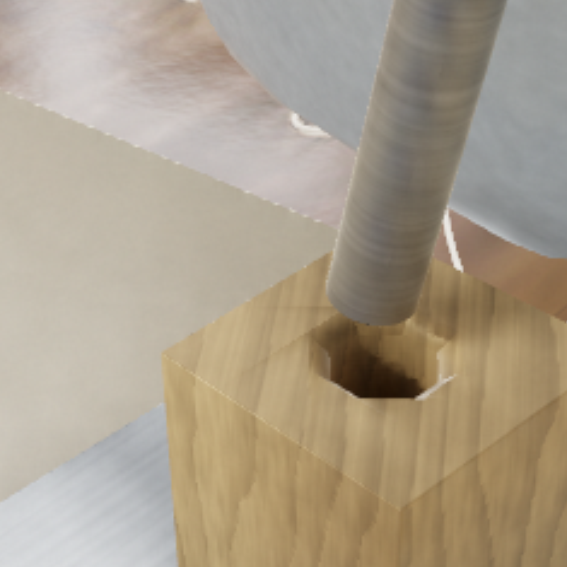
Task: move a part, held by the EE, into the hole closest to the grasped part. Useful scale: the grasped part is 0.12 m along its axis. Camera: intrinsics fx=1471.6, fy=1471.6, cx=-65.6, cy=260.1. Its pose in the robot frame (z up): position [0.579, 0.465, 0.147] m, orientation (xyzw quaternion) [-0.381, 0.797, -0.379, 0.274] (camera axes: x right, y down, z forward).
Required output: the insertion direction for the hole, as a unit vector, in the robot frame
[0.00, 0.00, -1.00]

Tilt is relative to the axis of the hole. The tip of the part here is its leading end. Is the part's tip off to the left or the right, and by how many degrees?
The left, 10°

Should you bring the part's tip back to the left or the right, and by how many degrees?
The right, 10°

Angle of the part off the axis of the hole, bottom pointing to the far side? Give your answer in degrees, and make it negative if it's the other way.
4

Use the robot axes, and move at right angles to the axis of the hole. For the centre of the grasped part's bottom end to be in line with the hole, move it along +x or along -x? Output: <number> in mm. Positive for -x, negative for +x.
1.9

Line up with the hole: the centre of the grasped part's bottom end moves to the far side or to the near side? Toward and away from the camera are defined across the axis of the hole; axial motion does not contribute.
Near side

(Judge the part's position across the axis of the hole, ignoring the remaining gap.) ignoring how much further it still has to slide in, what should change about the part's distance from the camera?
make it closer

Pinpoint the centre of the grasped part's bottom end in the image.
(370, 299)

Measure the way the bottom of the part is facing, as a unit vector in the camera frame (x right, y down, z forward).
[0.00, 0.76, 0.65]

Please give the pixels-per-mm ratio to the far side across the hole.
6.6

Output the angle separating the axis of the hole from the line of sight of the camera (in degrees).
51°

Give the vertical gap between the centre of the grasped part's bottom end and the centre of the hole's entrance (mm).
5.0 mm

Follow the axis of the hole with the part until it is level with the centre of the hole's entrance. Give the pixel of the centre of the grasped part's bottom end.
(369, 341)

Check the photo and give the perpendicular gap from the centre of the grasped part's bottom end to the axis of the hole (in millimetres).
1.9 mm
